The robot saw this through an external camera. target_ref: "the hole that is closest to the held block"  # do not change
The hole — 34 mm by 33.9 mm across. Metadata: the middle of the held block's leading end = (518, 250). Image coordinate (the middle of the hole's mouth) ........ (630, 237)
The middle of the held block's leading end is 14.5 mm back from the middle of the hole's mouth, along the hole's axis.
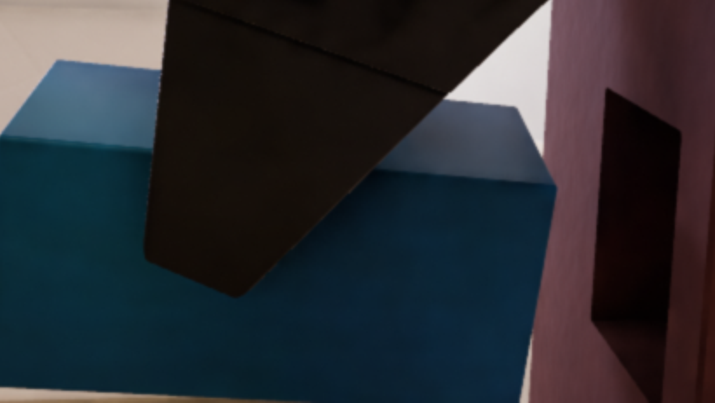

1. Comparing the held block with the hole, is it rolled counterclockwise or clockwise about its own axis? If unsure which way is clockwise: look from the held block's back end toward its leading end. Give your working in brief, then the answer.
Across its leading end, its midline runs from (501, 352) to (537, 142)
Matched to the hole, that would run from (504, 360) to (533, 137)
So it's rolled about 9° clockwise
Answer: Clockwise
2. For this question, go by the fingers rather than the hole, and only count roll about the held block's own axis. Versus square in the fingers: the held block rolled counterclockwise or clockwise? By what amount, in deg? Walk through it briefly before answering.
Across its leading end, its midline runs from (501, 352) to (537, 142)
Square in the fingers, that would run from (502, 355) to (536, 140)
So it's rolled about 3° clockwise
Answer: Clockwise, 3 degrees
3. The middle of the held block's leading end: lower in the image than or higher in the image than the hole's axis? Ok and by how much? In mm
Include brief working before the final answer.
Leading end at (518, 250), hole at (630, 237)
Gap along the axis ≈ 14.5 mm
Pushed straight in, it lands at (630, 250)
Its miss has a component of 12.9 px down in the image
Scale that way ≈ 7.87 px/mm
Offset = 12.9 / 7.87 = 1.6 mm
Answer: Lower, 1.6 mm
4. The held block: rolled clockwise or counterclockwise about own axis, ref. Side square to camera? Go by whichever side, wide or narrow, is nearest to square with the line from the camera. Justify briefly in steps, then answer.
Across its leading end, its midline runs from (501, 352) to (537, 142)
Square to the camera, that would run from (509, 367) to (527, 135)
So it's rolled about 24° clockwise
Answer: Clockwise
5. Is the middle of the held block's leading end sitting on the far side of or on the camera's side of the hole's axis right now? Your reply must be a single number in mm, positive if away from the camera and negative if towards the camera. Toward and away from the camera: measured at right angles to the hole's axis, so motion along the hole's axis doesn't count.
0.3
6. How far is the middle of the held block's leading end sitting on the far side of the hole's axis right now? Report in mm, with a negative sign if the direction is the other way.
0.3
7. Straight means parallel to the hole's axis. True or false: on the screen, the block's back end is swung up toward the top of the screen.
True
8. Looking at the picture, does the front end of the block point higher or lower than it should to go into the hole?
lower
